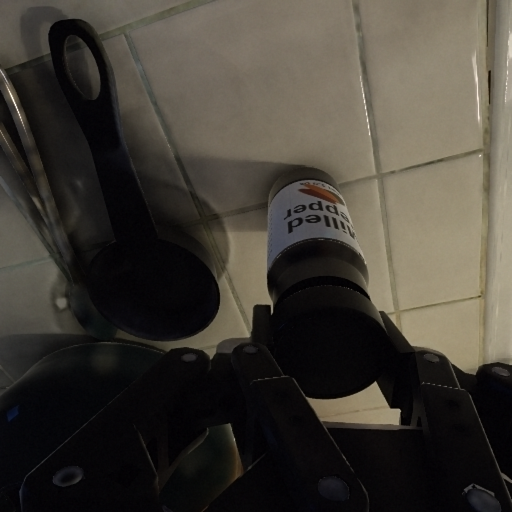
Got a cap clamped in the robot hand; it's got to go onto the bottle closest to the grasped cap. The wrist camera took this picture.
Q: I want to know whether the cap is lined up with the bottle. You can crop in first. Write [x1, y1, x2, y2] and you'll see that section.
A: [230, 230, 410, 410]
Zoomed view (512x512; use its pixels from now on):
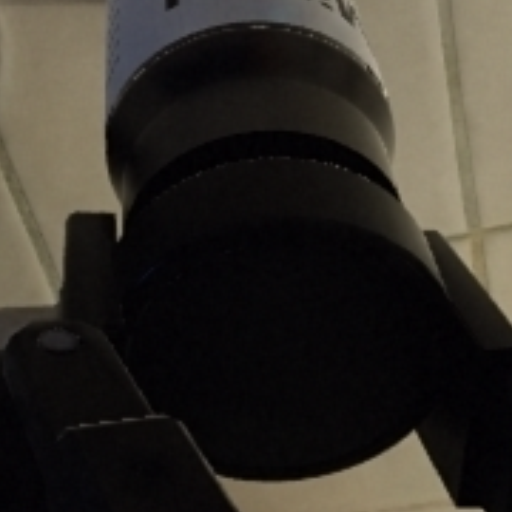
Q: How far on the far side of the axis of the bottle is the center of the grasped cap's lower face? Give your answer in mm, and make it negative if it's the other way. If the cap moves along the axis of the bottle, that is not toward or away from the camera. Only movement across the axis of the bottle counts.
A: 2.5
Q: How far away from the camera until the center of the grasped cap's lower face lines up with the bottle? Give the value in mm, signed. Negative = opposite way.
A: -2.5
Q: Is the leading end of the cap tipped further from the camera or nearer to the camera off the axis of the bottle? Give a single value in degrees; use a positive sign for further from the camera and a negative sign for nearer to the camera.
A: 4.0
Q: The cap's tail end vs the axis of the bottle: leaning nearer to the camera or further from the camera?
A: nearer
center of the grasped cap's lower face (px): [266, 291]
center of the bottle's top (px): [263, 243]
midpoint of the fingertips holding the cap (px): [244, 277]
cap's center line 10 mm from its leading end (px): [276, 343]
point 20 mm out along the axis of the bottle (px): [280, 352]
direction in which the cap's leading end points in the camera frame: [0.03, -0.49, 0.87]
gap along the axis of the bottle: 6.9 mm
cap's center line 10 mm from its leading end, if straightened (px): [275, 347]
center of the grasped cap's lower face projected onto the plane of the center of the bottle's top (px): [261, 256]
